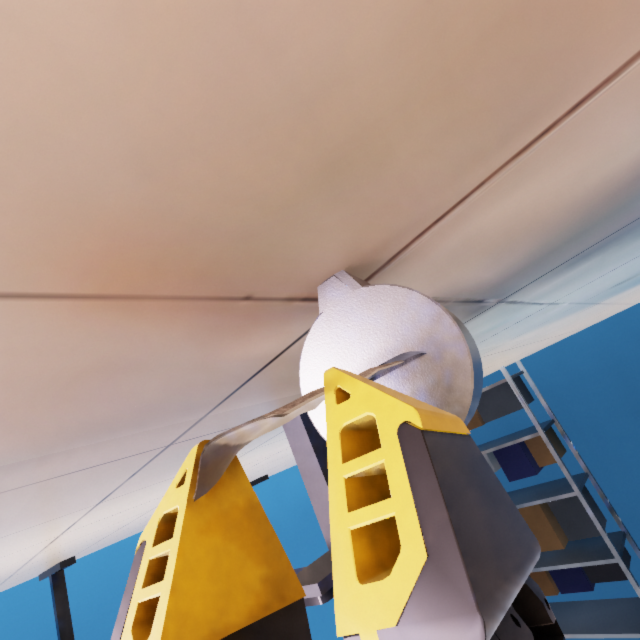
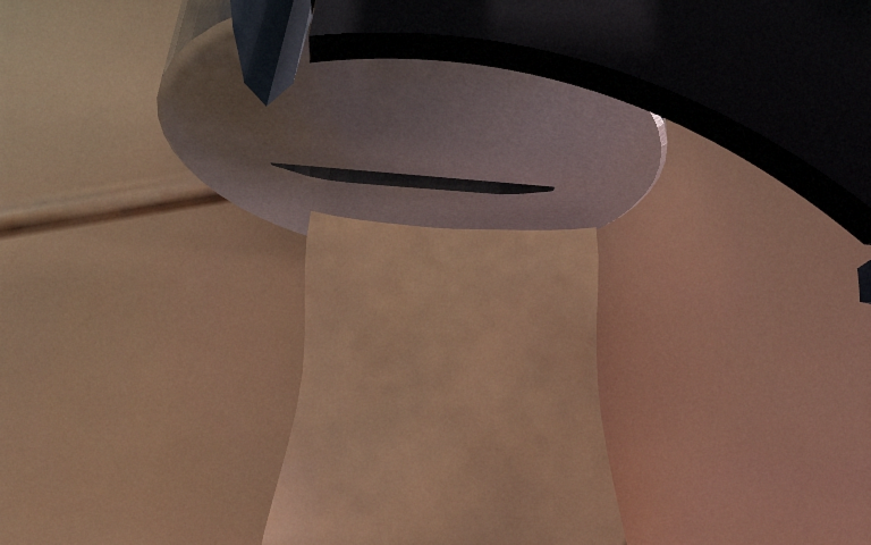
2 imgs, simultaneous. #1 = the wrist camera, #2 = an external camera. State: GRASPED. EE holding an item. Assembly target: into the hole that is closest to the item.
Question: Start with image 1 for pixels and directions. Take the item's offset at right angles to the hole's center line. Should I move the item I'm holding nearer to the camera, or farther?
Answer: I should move it nearer.

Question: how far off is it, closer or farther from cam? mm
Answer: farther, 8 mm

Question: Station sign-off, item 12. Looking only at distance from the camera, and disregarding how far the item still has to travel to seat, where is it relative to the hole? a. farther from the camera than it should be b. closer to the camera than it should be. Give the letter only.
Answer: a

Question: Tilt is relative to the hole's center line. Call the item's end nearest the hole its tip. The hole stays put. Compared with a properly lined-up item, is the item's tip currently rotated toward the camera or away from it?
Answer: The tip is rotated 3° away from the camera.

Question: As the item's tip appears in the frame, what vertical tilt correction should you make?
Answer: Tip tilted down

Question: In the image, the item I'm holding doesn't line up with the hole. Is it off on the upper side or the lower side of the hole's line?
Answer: lower

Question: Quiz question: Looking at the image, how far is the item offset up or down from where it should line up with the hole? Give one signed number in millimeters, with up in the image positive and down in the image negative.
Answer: -4 mm
